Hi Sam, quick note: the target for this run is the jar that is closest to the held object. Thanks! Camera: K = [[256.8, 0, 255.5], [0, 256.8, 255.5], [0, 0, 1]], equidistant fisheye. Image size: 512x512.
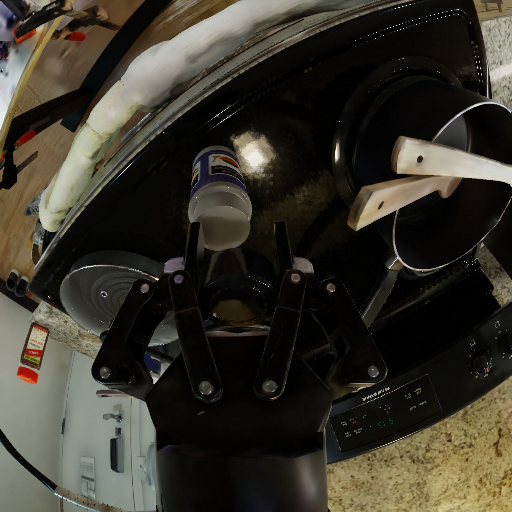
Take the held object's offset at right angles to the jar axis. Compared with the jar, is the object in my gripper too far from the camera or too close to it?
It's too far from the camera.

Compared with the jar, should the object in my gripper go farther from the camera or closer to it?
It should go closer to the camera.
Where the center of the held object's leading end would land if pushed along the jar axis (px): [231, 237]
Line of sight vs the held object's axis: 45 degrees
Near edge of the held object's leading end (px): [234, 247]
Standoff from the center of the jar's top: 37.0 mm

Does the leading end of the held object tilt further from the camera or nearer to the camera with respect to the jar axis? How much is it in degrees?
Further, 4 degrees
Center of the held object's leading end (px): [237, 277]
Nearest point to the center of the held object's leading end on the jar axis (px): [226, 270]
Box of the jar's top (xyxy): [193, 205, 250, 251]

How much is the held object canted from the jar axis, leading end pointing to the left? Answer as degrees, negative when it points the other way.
-5
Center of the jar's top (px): [221, 230]
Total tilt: 7 degrees
